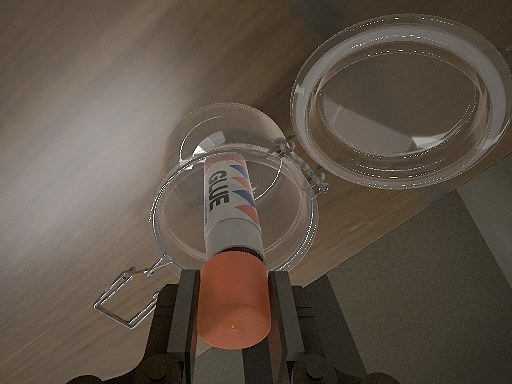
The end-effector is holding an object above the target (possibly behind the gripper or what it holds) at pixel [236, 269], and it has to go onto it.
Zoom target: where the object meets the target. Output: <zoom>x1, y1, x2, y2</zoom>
<zoom>200, 200, 350, 350</zoom>
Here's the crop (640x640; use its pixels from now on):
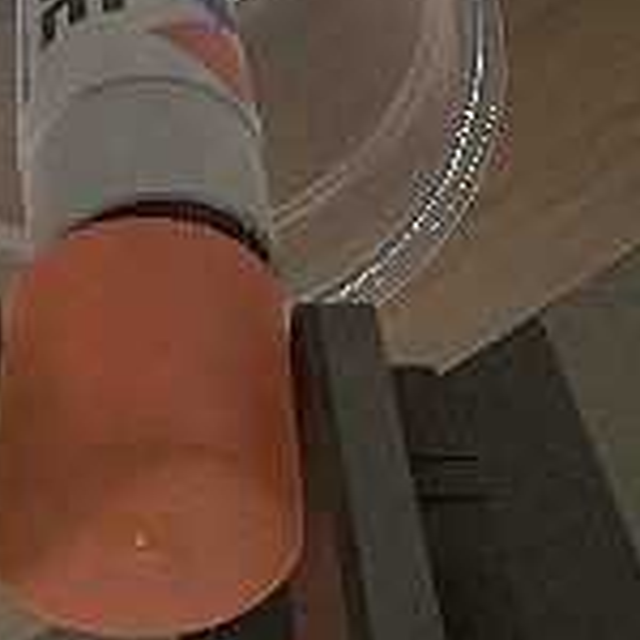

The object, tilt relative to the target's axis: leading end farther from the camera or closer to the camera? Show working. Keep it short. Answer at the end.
If it were straight, the object would be seen about 42° from end-on
It's seen about 46° from end-on
Its rear end leans 46 - 42 = 4° farther from the camera, so its leading end points closer to the camera
=> Closer

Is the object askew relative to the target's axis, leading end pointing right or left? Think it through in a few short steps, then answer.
Leading end at (143, 323)
20 mm back along its center line: (144, 498)
If it were straight, that would be at (160, 485)
The difference has a component of 16.7 px left
At about 11.88 px/mm, that's 16.7 / 11.88 = 1.4 mm
Its rear end leans asin(1.4 / 20) = 4° that way, so its leading end points right
=> Right

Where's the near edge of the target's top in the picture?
(146, 191)

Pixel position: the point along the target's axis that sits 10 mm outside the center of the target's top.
(165, 367)

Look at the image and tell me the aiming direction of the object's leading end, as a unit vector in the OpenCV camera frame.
[-0.05, -0.56, 0.83]

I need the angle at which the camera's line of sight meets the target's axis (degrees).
41

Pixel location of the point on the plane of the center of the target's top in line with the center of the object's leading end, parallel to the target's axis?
(140, 296)
